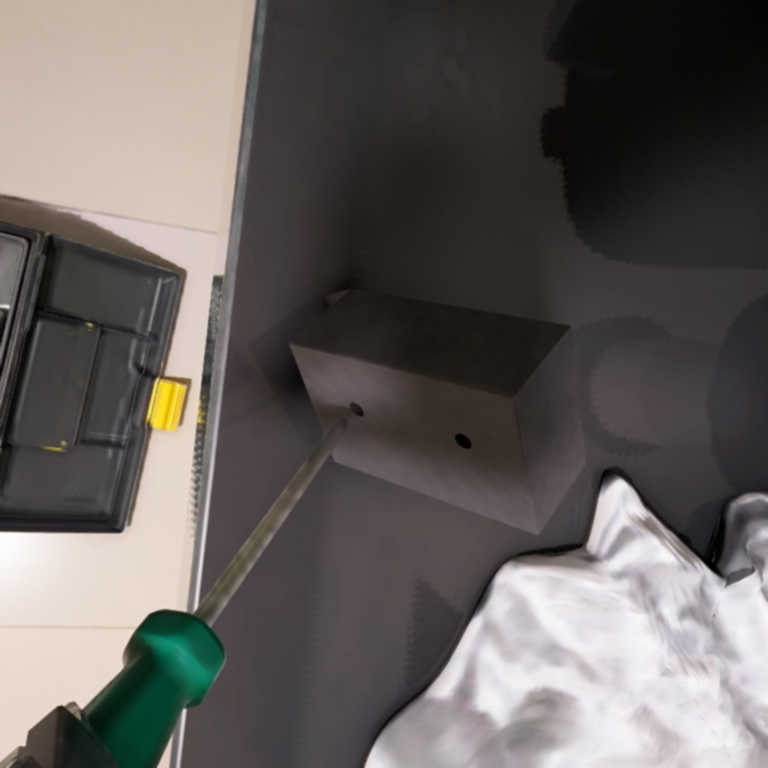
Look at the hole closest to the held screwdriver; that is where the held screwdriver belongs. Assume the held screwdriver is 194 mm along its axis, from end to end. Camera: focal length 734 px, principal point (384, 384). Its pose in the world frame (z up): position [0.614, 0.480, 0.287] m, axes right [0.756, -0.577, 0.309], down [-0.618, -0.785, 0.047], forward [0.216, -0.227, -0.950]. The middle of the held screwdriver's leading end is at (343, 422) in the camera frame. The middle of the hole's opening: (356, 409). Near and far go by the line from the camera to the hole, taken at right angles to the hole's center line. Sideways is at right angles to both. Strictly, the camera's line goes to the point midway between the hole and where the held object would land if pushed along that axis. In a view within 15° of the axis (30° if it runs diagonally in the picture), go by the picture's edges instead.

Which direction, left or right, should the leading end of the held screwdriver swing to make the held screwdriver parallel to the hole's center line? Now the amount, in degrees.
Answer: 5.3° right

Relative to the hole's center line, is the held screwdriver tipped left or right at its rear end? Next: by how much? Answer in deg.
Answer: 5.3° right

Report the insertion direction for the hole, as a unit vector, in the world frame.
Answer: [0.93, 0.00, -0.38]

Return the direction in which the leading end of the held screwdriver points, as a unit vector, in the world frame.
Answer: [0.64, -0.04, -0.77]

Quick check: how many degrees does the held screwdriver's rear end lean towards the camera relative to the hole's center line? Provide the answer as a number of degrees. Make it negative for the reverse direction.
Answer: 27.6

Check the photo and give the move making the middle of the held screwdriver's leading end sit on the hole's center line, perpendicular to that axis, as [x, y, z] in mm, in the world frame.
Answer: [0.0, -0.2, 0.1]

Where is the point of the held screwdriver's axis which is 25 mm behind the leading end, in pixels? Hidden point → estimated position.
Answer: (315, 461)

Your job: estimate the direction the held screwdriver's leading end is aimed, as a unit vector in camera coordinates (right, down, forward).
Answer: [0.27, -0.40, 0.88]

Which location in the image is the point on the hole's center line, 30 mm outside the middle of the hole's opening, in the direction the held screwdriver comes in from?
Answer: (296, 470)

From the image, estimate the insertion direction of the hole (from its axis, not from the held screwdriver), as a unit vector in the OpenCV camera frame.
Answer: [0.58, -0.59, 0.56]

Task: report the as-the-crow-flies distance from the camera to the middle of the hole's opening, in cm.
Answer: 23.6 cm

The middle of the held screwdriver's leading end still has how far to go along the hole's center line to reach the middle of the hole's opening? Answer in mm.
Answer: 6.8 mm

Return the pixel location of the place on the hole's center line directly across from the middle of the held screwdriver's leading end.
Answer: (343, 422)
